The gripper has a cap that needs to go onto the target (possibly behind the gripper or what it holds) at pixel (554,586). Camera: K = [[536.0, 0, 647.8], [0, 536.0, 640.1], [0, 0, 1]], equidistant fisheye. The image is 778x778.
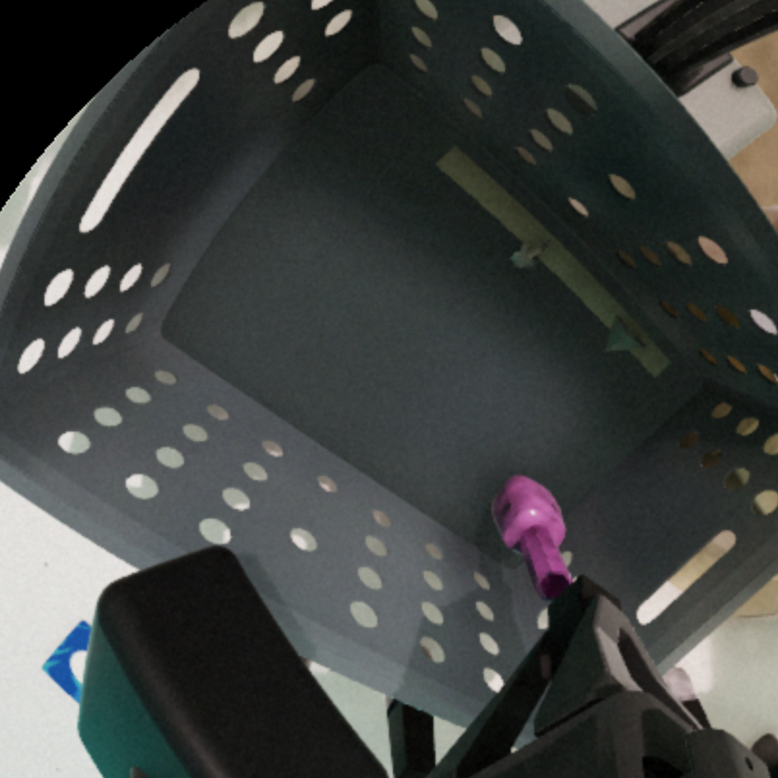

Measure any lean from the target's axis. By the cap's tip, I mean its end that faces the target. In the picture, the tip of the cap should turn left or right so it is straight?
left
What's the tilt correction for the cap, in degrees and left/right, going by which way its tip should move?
13.2° left
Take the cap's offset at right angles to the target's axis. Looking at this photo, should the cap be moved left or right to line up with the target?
It should be moved left.
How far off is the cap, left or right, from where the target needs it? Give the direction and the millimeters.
7.7 mm right
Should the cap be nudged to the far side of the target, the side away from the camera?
Yes
